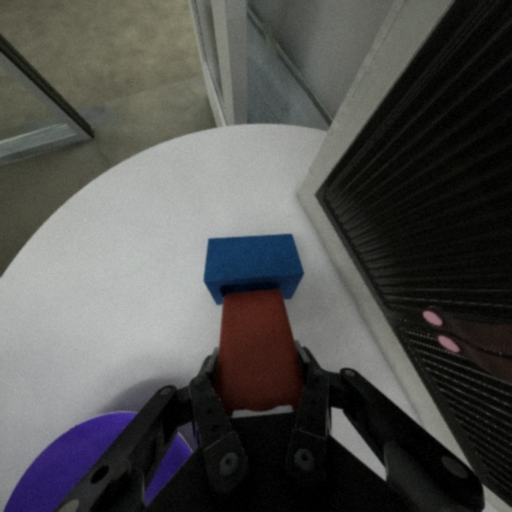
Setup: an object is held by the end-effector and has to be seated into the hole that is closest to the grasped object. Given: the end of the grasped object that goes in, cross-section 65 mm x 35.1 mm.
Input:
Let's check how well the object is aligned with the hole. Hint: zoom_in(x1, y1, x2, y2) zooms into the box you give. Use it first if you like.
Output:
zoom_in(160, 260, 330, 430)
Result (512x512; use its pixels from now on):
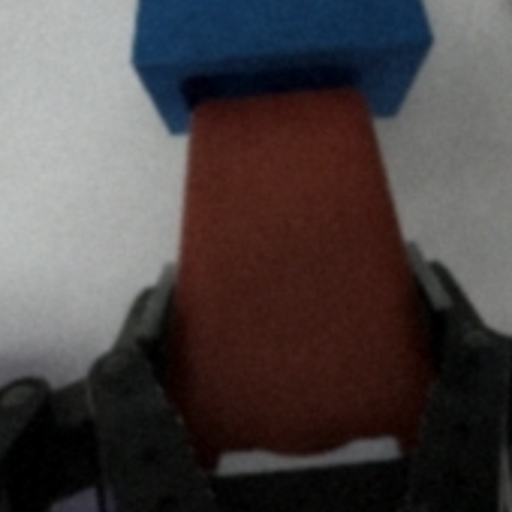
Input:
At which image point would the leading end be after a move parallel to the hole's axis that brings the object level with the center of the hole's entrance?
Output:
[278, 96]
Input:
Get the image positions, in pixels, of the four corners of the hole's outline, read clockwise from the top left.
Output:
[174, 76], [366, 62], [353, 104], [191, 117]
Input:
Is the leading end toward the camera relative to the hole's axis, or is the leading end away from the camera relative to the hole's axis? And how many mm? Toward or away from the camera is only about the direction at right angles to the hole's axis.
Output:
Hard to tell from this view: probably between 0.0 mm and 12.0 mm away. I'd look again from closer, or from another side.
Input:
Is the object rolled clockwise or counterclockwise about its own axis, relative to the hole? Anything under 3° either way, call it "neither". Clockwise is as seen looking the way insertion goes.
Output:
neither
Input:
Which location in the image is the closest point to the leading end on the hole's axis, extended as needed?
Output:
[273, 109]
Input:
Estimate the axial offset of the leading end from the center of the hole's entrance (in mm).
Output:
6.9 mm
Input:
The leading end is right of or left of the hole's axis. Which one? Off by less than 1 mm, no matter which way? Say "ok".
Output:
right
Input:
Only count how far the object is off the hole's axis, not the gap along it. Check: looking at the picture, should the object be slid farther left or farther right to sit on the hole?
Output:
Farther left
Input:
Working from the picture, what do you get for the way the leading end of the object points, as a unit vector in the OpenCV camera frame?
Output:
[-0.08, -0.64, 0.76]
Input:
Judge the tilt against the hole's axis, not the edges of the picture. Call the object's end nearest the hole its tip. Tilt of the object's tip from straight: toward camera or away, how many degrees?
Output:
Away, 14°
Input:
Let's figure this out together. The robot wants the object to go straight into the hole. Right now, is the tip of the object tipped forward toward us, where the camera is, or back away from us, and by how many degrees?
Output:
Back away from us, 14 degrees.
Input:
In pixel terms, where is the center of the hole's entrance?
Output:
[272, 91]
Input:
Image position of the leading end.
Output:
[279, 113]
